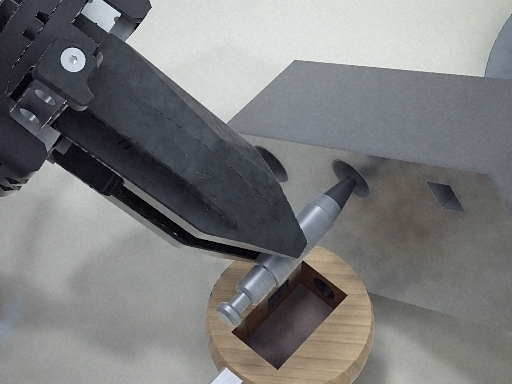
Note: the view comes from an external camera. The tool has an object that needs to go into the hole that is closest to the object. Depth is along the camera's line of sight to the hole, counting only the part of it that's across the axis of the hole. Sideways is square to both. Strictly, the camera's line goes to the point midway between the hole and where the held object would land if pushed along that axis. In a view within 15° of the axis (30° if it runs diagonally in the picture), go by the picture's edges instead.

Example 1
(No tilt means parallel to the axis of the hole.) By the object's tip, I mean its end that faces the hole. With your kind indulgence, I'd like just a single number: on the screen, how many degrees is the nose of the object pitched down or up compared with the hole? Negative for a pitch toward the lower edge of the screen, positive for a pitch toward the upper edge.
+2°
